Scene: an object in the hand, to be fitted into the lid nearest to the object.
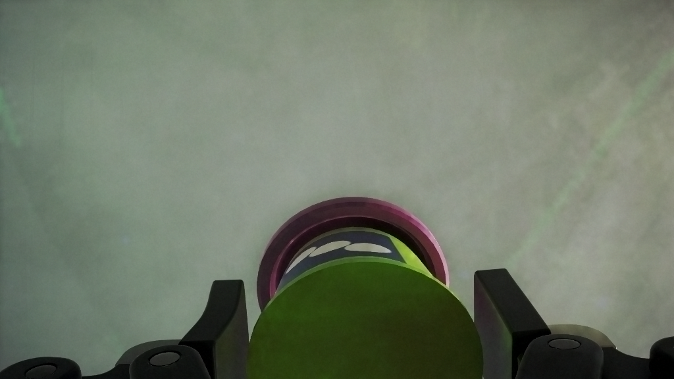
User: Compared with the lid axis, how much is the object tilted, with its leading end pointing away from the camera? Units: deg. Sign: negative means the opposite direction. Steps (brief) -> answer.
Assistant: If it were straight, the object would be seen about 25° from end-on
It's seen about 20° from end-on
Its tail end leans 25 - 20 = 5° toward the camera, so its leading end points away from the camera
Final answer: 5
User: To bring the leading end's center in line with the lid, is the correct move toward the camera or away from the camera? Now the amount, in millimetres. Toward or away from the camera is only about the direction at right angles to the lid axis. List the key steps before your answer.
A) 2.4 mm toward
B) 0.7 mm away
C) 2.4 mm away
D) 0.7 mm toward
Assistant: Leading end at [354, 291], lid at [353, 289]
Gap along the axis ≈ 2.8 mm
Pushed straight in, it lands at [353, 286]
Its miss has a component of 2.6 px toward the camera
Scale that way ≈ 3.48 px/mm
Offset = 2.6 / 3.48 = 0.7 mm
Final answer: B
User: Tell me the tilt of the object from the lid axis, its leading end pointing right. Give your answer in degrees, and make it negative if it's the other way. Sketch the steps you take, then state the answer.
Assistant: Leading end at [354, 291]
30 mm back along its center line: [355, 337]
If it were straight, that would be at [358, 347]
The difference has a component of 2.7 px left
At about 4.5 px/mm, that's 2.7 / 4.5 = 0.6 mm
Its tail end leans asin(0.6 / 30) = 1° that way, so its leading end points right
Final answer: 1
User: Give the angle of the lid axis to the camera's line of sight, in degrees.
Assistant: 24 deg
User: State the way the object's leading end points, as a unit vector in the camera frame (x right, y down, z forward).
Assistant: [0.01, -0.21, 0.98]
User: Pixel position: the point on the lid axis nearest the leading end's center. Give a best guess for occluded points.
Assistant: [353, 293]
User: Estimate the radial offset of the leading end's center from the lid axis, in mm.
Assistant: 0.8 mm
